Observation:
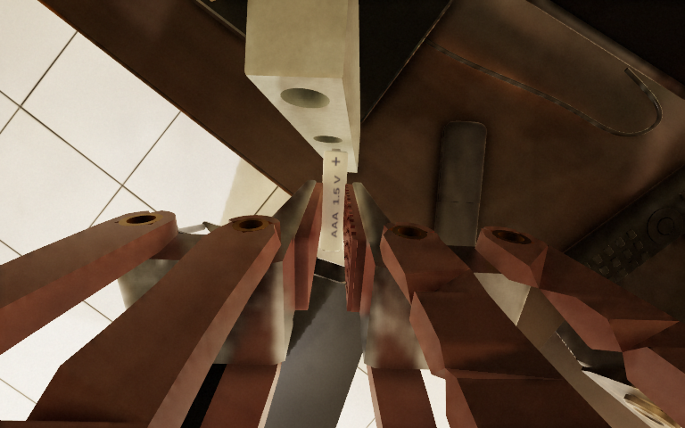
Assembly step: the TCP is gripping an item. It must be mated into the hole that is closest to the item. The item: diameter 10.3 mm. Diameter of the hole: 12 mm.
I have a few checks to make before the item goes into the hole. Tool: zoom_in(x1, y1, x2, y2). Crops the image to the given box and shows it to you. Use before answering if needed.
zoom_in(260, 90, 400, 230)
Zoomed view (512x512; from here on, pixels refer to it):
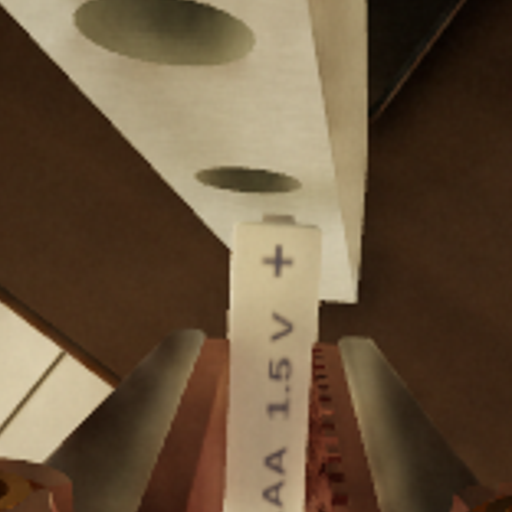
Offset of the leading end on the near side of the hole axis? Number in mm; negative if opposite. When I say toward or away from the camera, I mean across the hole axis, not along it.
-2.1
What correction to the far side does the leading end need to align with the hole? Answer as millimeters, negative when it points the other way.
-2.1
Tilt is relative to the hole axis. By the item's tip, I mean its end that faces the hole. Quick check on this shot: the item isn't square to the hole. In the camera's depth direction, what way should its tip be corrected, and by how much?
Away from the camera, 8°
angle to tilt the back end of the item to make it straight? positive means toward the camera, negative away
+8°
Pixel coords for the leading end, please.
[278, 214]
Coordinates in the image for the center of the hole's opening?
[248, 181]
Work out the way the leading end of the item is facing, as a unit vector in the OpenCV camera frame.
[0.06, -0.98, -0.20]
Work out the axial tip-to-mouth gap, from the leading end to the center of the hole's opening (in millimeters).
3.0 mm
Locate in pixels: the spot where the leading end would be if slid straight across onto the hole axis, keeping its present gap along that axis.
[246, 208]
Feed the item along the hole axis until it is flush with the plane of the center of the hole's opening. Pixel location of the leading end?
[280, 188]
